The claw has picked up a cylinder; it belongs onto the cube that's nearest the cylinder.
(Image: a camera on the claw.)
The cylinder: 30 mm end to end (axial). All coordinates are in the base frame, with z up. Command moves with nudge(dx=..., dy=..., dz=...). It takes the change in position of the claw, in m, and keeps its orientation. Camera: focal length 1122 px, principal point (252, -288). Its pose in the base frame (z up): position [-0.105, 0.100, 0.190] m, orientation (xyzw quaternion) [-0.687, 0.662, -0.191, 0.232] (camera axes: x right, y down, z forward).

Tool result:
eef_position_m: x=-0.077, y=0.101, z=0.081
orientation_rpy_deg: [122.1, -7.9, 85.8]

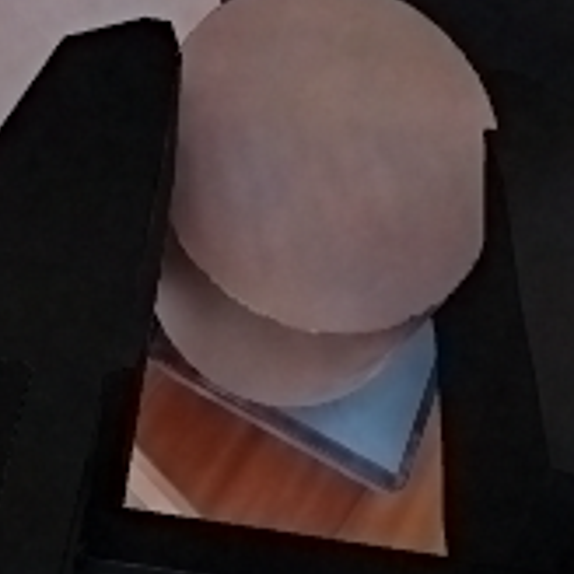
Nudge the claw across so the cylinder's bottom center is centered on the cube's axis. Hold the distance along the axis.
nudge(dx=-0.001, dy=-0.004, dz=0.000)
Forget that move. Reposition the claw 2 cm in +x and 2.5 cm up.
nudge(dx=0.020, dy=0.000, dz=0.025)
